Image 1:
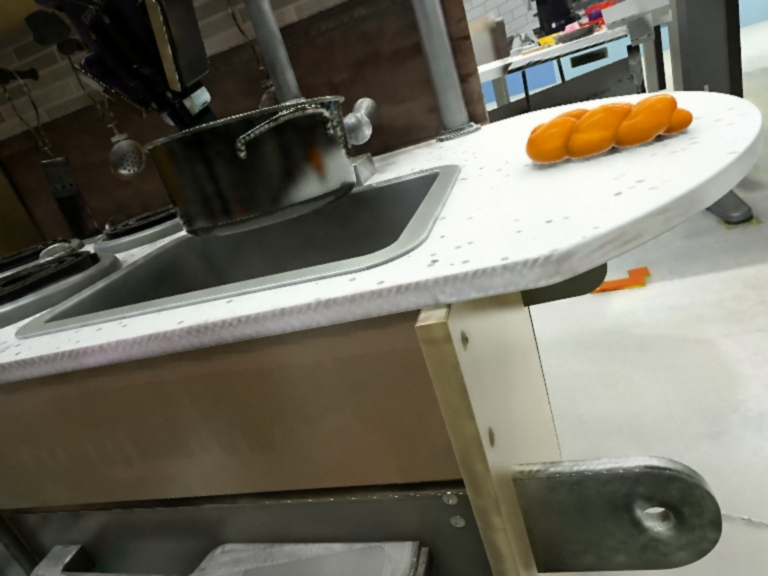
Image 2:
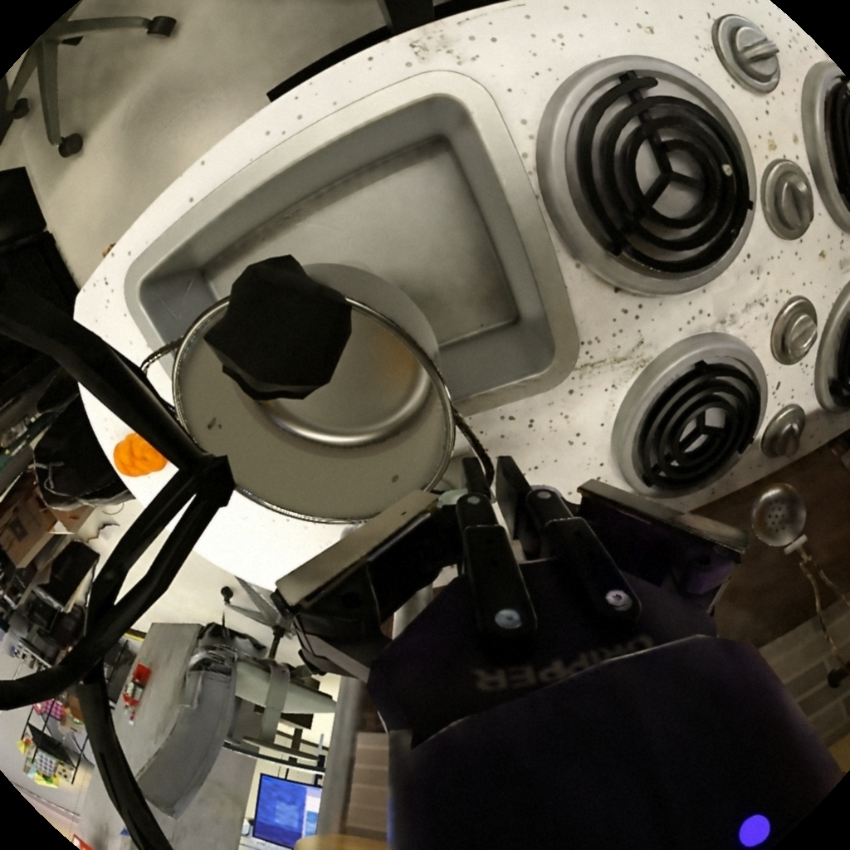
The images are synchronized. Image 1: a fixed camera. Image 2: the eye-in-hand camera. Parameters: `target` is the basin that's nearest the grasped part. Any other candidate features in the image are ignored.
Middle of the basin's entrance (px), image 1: (256, 239)
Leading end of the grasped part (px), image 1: (275, 214)
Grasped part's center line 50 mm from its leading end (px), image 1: (251, 140)
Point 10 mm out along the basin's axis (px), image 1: (250, 224)
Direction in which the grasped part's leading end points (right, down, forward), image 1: [0.25, 0.93, 0.29]
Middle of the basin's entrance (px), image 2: (319, 313)
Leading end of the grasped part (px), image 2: (334, 362)
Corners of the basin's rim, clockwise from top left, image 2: (131, 290), (457, 86), (561, 366), (253, 471)
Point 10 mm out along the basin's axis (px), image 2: (314, 318)
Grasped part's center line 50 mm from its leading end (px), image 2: (308, 417)
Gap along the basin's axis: 7.1 mm
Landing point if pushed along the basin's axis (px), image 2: (337, 357)
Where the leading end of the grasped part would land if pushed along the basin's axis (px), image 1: (279, 224)
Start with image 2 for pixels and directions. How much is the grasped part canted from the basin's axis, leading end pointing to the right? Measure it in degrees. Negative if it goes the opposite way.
-1
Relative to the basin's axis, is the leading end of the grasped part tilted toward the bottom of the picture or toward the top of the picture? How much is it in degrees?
Up, 5 degrees
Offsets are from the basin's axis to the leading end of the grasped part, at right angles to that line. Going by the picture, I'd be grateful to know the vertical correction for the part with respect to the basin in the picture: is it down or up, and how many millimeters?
Up, 26.7 mm
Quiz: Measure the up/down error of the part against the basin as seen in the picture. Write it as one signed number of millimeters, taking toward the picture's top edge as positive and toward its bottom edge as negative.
-26.7 mm
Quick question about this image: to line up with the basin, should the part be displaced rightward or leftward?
It should be displaced leftward.
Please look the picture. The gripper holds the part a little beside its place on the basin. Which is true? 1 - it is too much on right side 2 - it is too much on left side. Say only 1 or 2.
1
